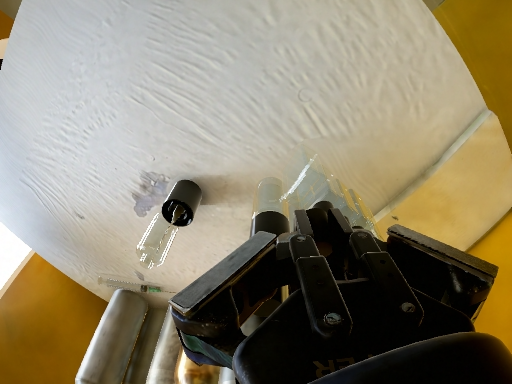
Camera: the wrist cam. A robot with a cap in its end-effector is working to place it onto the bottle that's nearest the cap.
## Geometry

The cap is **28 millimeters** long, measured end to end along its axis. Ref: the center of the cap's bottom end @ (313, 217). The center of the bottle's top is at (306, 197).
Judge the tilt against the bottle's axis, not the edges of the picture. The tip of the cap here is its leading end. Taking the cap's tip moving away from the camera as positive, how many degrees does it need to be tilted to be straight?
12°

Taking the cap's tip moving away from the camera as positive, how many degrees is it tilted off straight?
-12°

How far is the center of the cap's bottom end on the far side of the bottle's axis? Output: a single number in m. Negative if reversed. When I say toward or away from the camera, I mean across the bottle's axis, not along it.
0.0037

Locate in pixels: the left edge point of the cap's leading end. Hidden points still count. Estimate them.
(299, 220)

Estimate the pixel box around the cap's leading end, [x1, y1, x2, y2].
[299, 208, 327, 226]

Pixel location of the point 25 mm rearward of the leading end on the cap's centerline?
(318, 247)

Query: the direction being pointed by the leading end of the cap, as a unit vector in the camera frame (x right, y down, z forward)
[0.01, -0.68, 0.73]

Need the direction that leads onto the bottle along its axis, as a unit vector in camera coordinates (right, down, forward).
[0.05, -0.52, 0.85]

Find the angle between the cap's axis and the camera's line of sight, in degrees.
50°

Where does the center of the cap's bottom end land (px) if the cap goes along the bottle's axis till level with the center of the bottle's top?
(309, 201)

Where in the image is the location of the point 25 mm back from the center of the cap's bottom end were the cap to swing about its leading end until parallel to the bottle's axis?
(318, 242)

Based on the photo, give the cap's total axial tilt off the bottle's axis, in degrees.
12°
